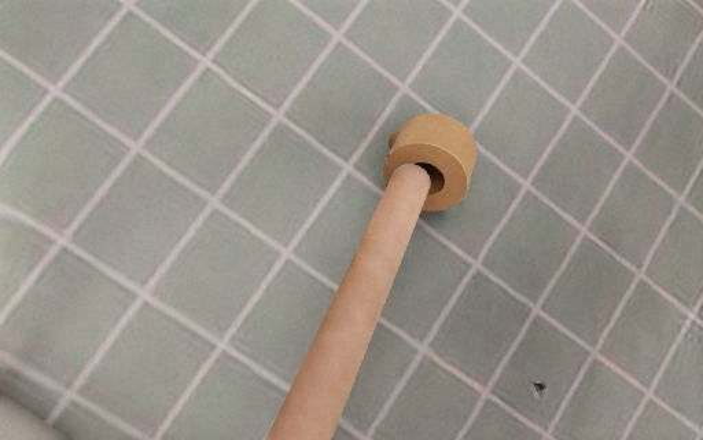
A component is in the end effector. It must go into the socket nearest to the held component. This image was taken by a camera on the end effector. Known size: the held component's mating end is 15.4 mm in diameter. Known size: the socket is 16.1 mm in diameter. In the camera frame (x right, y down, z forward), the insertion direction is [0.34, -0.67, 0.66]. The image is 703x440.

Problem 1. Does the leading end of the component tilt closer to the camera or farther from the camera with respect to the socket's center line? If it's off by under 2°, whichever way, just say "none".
none
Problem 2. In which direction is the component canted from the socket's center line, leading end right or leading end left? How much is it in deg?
Right, 1°
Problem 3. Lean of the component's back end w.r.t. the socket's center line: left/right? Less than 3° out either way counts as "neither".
neither
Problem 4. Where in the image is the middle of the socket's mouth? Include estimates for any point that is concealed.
(424, 179)
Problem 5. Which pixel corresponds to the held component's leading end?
(413, 175)
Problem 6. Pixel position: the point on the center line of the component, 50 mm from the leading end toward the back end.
(373, 269)
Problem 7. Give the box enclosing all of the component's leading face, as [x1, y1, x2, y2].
[397, 161, 430, 188]
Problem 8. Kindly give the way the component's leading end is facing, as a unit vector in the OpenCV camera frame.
[0.35, -0.68, 0.65]
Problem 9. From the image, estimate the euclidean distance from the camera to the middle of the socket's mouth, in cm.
19.6 cm
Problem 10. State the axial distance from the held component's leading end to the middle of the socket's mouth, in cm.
0.1 cm
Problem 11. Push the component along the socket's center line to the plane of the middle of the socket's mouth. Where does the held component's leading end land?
(414, 174)
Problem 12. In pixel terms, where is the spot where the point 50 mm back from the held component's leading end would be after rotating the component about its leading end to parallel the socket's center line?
(375, 268)
